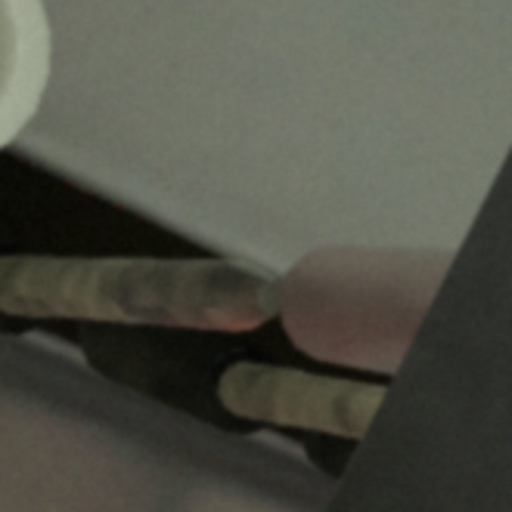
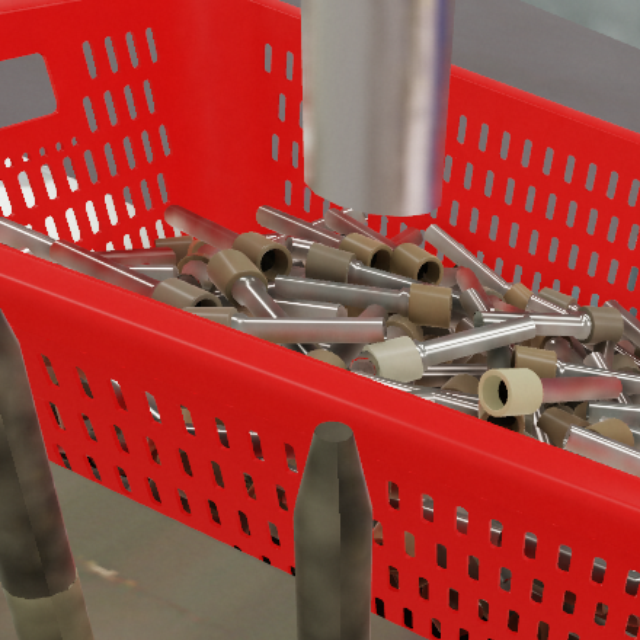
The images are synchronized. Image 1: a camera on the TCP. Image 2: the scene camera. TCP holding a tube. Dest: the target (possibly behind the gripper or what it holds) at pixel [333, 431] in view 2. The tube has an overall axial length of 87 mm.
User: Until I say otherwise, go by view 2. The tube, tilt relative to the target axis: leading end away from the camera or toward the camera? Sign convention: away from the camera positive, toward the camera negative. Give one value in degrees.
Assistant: -1
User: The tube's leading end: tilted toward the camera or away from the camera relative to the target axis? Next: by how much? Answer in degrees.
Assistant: Toward, 1 degree
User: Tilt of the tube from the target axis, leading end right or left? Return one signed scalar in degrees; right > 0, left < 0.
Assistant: 0
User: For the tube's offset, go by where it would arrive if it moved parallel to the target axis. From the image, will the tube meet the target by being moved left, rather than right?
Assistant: Yes
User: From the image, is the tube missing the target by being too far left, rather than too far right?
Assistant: No
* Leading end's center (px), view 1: [335, 303]
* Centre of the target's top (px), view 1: [272, 297]
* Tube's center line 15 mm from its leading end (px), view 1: [396, 310]
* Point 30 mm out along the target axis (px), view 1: [374, 302]
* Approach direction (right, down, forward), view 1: [-0.51, -0.05, 0.86]
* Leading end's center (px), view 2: [375, 188]
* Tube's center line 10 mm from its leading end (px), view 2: [378, 76]
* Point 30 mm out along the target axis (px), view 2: [332, 167]
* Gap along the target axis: 28.9 mm
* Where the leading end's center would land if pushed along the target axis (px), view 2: [368, 436]
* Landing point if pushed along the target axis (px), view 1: [241, 298]
